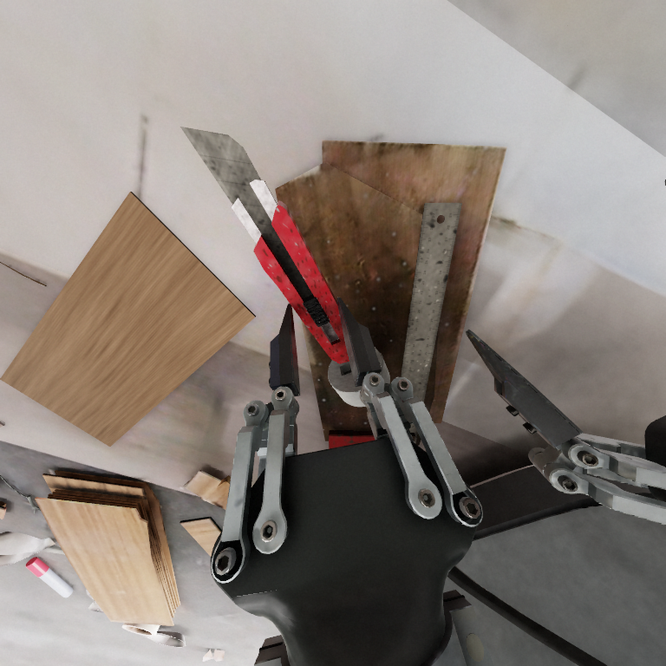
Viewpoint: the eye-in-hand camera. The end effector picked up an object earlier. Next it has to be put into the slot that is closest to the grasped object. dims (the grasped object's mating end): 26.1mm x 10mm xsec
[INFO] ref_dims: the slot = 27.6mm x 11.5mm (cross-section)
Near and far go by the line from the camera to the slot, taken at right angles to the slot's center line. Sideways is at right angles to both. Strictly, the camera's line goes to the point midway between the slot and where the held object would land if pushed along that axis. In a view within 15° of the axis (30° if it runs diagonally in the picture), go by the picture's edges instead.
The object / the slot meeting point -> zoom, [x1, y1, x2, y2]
[260, 270, 400, 410]
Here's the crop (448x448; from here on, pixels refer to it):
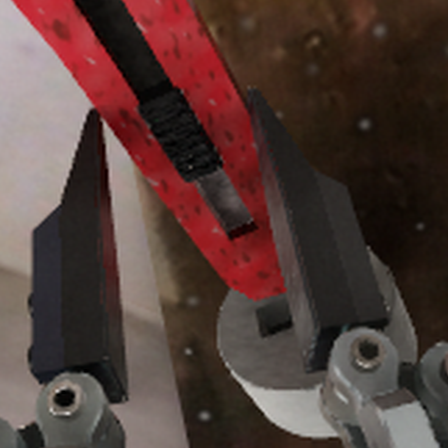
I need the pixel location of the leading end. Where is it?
[286, 278]
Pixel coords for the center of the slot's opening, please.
[300, 307]
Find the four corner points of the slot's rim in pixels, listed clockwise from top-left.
[255, 309], [339, 276], [349, 305], [260, 339]
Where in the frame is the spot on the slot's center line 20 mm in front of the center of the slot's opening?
[275, 265]
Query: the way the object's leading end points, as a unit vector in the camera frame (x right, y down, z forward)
[0.39, 0.64, 0.67]
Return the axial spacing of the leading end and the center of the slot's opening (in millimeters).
11.7 mm
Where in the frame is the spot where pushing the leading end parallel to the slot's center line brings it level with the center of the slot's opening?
[301, 302]
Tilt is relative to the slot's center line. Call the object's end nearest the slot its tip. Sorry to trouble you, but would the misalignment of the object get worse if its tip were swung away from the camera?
Yes
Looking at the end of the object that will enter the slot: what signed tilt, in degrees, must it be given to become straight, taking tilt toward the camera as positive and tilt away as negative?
3°
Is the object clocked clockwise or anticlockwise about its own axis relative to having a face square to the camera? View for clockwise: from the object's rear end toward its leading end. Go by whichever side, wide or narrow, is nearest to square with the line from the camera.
clockwise
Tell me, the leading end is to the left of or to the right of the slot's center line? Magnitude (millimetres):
right, 0.9 mm
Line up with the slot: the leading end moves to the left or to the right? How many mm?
left, 0.9 mm
